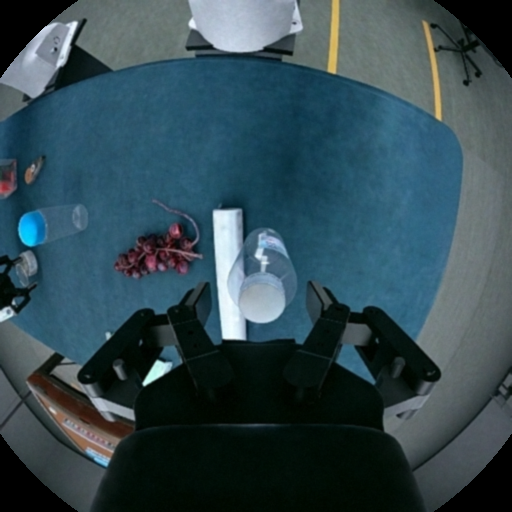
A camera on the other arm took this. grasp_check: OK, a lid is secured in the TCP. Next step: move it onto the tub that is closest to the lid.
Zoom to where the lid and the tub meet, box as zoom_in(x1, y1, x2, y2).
zoom_in(0, 230, 100, 330)
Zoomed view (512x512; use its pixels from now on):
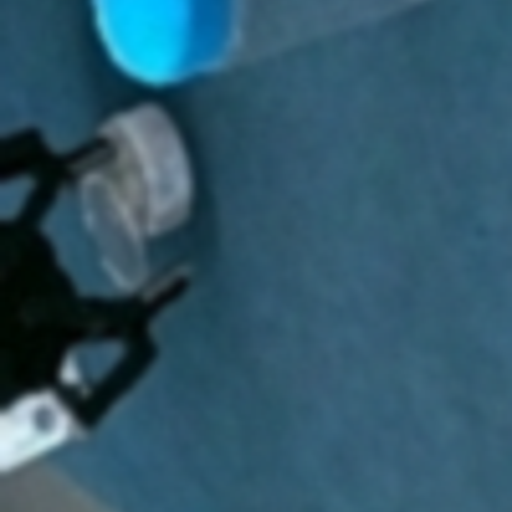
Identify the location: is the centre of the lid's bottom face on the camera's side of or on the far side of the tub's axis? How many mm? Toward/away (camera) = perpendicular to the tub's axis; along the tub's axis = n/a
Unclear from this view: somewhere between 22.0 mm to the camera's side and 6.0 mm to the far side. I'd look again from closer, or from another side.
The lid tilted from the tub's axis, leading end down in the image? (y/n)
No
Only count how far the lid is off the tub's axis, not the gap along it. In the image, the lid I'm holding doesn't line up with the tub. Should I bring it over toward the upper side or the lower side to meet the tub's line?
upper
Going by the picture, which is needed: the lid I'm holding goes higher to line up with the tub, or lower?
higher
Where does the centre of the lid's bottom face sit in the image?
[129, 223]
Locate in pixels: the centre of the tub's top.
[118, 182]
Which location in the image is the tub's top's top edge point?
[101, 128]
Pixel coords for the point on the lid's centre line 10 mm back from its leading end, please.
[115, 232]
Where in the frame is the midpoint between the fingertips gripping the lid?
[149, 212]
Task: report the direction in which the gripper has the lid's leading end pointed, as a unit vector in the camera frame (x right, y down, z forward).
[0.03, -0.38, 0.92]
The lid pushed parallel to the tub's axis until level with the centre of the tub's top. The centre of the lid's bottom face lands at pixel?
[138, 219]
